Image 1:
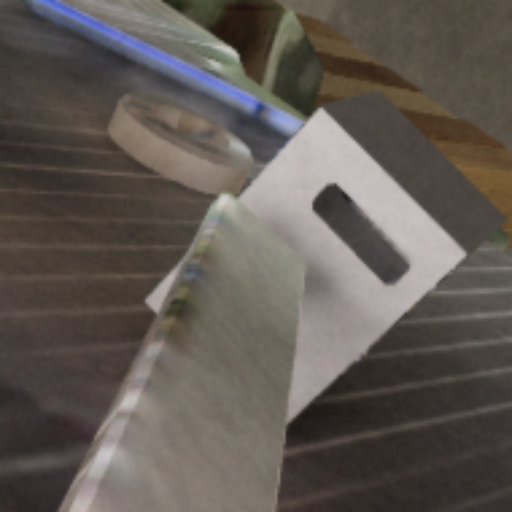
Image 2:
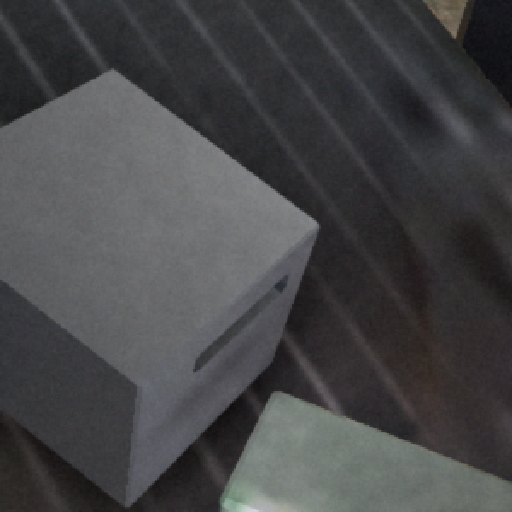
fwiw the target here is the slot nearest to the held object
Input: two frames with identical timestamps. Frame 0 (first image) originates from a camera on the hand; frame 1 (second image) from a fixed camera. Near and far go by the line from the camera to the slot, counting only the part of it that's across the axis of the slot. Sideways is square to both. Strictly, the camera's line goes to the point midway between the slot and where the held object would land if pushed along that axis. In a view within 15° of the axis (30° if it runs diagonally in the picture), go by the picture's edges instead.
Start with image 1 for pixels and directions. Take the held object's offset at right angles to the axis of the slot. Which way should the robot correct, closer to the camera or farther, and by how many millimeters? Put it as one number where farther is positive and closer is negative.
-12.9 mm
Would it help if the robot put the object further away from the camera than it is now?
No
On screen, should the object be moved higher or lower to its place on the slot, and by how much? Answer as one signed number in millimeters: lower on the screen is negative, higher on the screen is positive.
-8.5 mm
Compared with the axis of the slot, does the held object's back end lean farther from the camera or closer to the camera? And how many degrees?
closer, 10°
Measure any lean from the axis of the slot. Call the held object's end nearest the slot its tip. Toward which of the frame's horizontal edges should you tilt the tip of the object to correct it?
Toward the bottom edge
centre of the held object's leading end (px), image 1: (259, 235)
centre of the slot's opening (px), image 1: (360, 234)
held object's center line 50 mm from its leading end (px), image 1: (237, 316)
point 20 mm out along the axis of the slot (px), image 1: (332, 251)
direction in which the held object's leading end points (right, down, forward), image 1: [0.18, -0.39, 0.90]
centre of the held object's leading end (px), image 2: (243, 445)
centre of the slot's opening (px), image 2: (243, 321)
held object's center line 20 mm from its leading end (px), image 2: (358, 489)
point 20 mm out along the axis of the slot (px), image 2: (338, 394)
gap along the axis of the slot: 12.6 mm
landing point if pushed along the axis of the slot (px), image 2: (183, 398)
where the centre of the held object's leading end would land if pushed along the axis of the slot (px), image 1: (280, 225)
